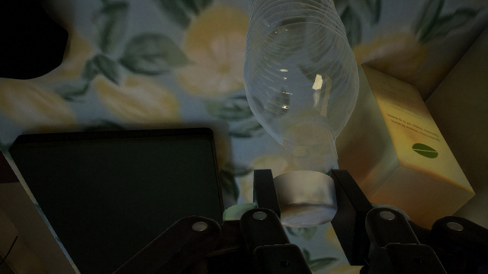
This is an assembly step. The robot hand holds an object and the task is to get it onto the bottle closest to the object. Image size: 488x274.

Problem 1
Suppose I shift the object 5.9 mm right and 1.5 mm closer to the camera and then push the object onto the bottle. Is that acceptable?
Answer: No. Tilt the object's tail end 19° closer to the camera, pivoting on its leading end. Then make that move, and push it straight on.
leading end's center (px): [300, 184]
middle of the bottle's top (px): [311, 158]
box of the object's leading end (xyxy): [266, 169, 334, 198]
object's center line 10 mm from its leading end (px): [302, 207]
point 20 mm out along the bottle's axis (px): [316, 191]
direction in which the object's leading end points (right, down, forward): [-0.01, -0.85, 0.53]
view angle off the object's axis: 65°
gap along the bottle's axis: 13.8 mm
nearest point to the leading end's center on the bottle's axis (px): [314, 180]
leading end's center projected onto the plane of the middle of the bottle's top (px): [298, 162]
